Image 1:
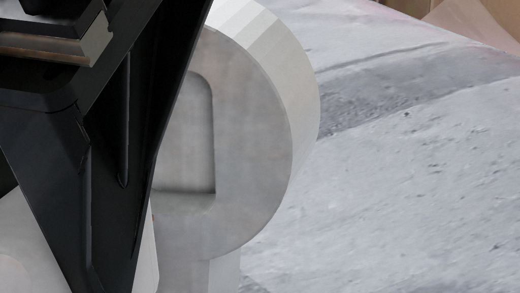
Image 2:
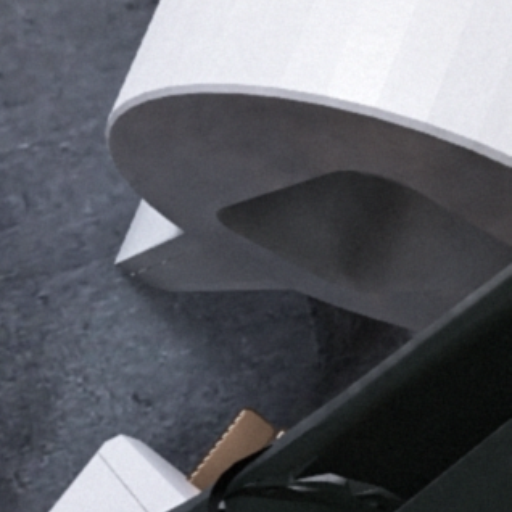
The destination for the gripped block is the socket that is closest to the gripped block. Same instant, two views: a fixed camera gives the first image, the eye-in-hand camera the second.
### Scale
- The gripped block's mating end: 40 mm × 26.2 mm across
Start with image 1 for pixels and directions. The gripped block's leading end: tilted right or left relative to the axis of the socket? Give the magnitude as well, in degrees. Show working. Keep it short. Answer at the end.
Leading end at [143, 193]
30 mm back along its center line: [78, 249]
If it were straight, that would be at [103, 236]
The difference has a component of 27.4 px left
At about 3.91 px/mm, that's 27.4 / 3.91 = 7.0 mm
Its rear end leans asin(7.0 / 30) = 13° that way, so its leading end points right
Answer: right, 13°
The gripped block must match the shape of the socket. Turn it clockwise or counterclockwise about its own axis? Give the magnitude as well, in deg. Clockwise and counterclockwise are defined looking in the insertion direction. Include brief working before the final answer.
Across its leading end, its midline runs from [140, 169] to [146, 216]
Matched to the socket, that would run from [140, 169] to [146, 216]
So it's rolled about 0°
Answer: 0°
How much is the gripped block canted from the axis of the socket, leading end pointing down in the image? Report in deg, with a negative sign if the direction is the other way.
-9
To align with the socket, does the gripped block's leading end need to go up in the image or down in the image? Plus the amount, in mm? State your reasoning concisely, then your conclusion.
Leading end at [143, 193], socket at [164, 143]
Gap along the axis ≈ 26.0 mm
Pushed straight in, it lands at [173, 161]
Its miss has a component of 17.4 px down in the image
Scale that way ≈ 3.4 px/mm
Offset = 17.4 / 3.4 = 5.1 mm
Answer: up, 5.1 mm
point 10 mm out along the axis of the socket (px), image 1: [152, 154]
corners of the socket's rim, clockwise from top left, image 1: [110, 66], [211, 71], [216, 217], [119, 211]
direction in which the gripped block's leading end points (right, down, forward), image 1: [0.46, -0.43, 0.78]
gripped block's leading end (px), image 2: [280, 426]
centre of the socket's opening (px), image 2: [357, 242]
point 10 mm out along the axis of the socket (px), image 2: [330, 311]
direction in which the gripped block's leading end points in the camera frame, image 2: [0.63, -0.78, 0.01]
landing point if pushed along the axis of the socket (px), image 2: [350, 253]
